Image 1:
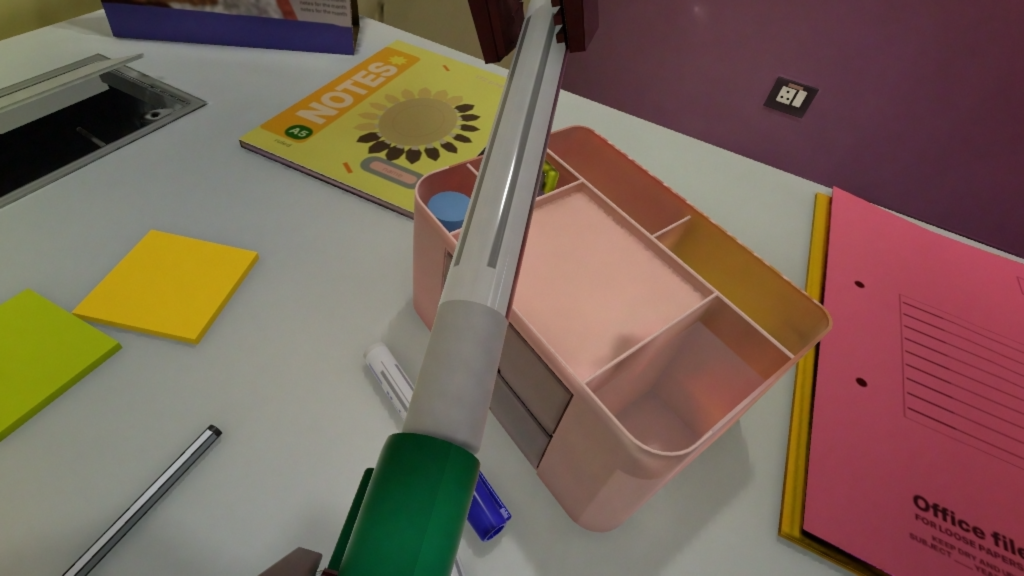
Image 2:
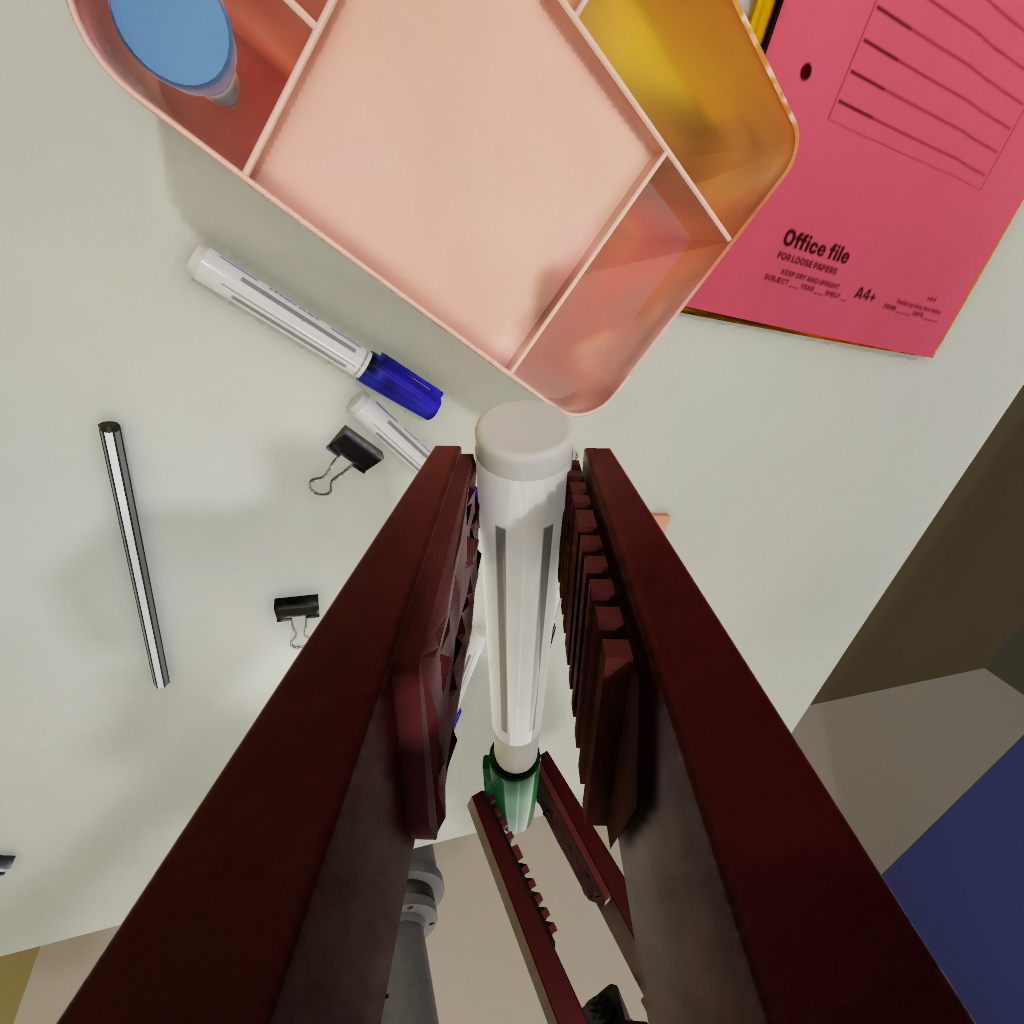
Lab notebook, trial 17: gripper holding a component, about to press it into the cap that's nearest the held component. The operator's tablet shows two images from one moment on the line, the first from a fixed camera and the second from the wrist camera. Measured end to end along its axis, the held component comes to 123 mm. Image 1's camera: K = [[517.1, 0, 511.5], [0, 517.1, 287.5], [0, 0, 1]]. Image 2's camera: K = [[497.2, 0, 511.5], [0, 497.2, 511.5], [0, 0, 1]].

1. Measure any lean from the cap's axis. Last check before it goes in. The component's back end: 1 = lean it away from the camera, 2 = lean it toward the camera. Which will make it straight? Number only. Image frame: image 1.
1
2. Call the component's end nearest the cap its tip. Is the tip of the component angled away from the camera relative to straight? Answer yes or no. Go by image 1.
yes
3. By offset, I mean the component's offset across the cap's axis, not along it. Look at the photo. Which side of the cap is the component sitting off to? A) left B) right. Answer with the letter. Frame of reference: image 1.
B
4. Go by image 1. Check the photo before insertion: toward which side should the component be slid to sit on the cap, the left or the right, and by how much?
The left, 1 mm
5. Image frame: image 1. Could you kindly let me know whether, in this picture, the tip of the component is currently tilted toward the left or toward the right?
The tip is tilted toward the right.
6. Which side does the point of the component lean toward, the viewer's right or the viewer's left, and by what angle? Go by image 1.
The viewer's right, 3°
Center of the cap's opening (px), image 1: (433, 453)
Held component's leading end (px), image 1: (439, 446)
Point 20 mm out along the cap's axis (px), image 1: (466, 349)
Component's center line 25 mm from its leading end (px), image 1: (474, 313)
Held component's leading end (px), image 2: (515, 751)
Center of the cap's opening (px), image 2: (514, 755)
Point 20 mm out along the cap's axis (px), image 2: (514, 721)
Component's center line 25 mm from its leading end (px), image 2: (516, 719)
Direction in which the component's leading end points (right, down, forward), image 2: [0.00, 0.70, 0.72]
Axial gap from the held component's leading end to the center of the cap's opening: 2 mm
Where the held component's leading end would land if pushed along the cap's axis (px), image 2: (516, 753)
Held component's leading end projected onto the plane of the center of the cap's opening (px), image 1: (436, 455)
